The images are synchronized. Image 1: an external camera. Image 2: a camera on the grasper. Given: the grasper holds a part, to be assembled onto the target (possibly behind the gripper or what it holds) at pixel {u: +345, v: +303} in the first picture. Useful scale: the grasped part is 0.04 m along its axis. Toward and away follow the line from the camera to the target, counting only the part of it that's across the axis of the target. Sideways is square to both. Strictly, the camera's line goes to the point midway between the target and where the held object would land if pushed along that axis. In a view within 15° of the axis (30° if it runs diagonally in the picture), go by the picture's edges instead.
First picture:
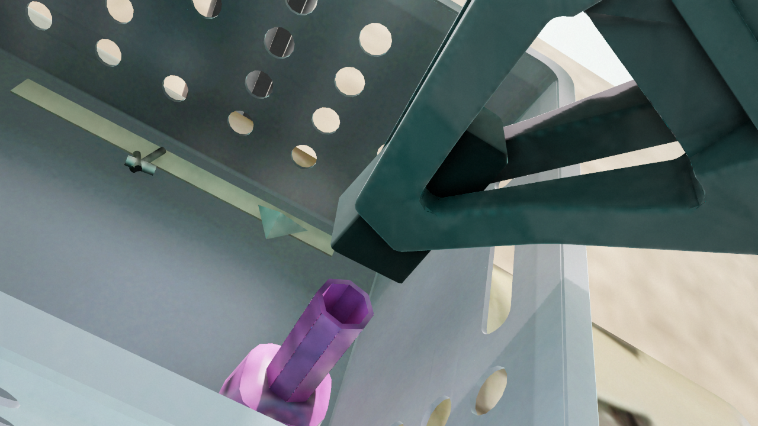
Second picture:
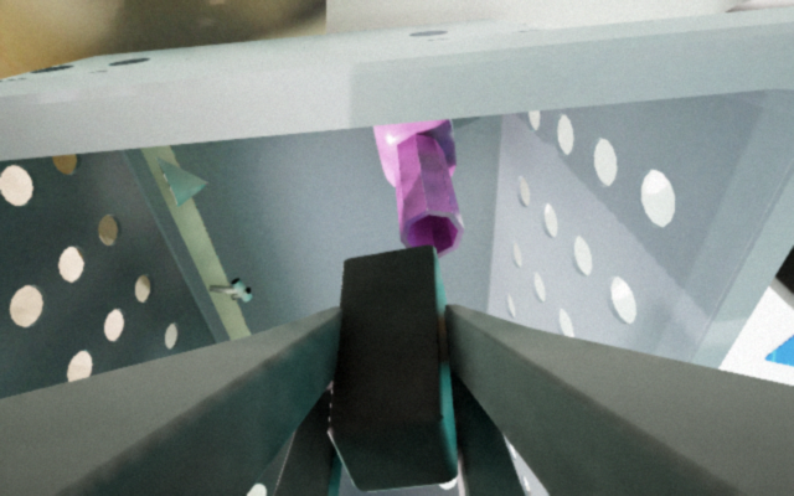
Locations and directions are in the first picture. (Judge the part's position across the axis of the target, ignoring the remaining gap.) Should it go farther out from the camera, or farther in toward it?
Farther in toward the camera, 8 mm.
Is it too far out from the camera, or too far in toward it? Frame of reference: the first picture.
Too far out from the camera, 8 mm.
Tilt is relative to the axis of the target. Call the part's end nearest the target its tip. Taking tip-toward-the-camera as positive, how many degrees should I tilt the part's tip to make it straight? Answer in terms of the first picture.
-4 degrees
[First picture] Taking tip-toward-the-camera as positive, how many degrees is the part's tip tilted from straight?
4 degrees
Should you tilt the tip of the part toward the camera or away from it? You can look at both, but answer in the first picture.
away
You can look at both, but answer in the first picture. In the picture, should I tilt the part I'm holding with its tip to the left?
No
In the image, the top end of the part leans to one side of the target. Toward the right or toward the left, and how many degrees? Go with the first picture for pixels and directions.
Toward the right, 6°
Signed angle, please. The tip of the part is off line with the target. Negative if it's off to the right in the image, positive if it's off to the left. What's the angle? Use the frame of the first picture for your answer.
6°
